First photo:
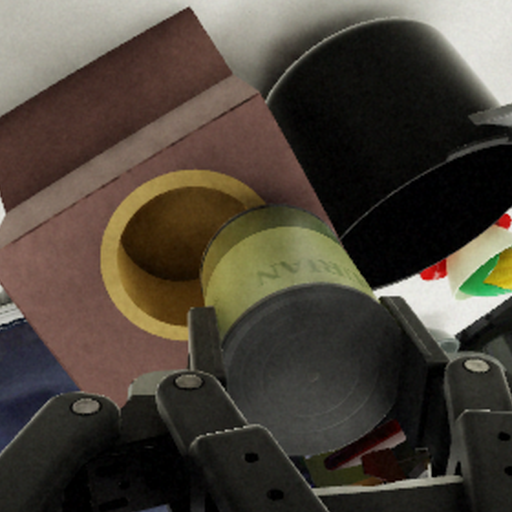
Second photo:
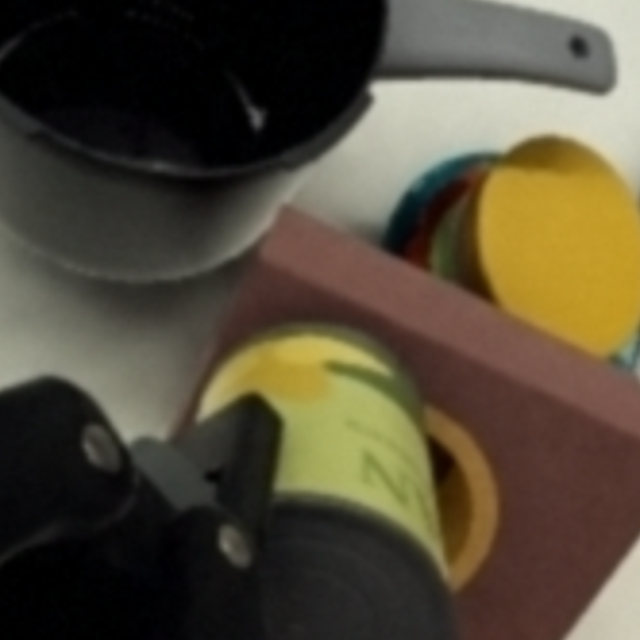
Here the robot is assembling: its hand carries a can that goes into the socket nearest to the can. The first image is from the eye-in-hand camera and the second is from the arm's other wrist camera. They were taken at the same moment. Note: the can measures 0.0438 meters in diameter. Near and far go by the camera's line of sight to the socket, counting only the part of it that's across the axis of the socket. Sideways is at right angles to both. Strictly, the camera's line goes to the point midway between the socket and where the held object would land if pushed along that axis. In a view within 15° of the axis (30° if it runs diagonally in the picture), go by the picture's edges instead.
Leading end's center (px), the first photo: x=273, y=273
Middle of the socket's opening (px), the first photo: x=192, y=259
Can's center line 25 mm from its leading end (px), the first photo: x=286, y=308
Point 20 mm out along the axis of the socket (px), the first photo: x=199, y=285
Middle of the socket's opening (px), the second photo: x=363, y=512
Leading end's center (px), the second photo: x=311, y=427
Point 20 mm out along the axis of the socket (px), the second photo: x=361, y=566
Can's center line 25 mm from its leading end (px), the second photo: x=306, y=495
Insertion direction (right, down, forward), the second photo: [0.05, -0.42, 0.91]
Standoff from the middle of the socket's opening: 4.9 mm
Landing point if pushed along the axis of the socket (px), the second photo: x=312, y=416
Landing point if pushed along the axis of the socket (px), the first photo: x=269, y=267
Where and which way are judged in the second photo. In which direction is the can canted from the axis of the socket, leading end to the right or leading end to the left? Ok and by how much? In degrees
2 degrees left
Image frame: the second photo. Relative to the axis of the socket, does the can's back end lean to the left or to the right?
Right
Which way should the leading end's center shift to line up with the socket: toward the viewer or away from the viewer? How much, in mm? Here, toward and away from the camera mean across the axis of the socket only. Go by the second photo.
20.8 mm away
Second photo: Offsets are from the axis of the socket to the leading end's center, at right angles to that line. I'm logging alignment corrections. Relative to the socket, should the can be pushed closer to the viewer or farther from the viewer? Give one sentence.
It should be pushed farther from the viewer.
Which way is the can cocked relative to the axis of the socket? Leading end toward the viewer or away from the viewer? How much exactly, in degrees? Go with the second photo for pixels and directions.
3 degrees toward
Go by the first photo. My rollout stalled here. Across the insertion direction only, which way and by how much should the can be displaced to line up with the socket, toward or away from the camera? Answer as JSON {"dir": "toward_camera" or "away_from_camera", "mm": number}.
{"dir": "toward_camera", "mm": 12.3}
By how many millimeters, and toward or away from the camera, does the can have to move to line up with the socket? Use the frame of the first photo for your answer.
12.3 mm toward the camera.
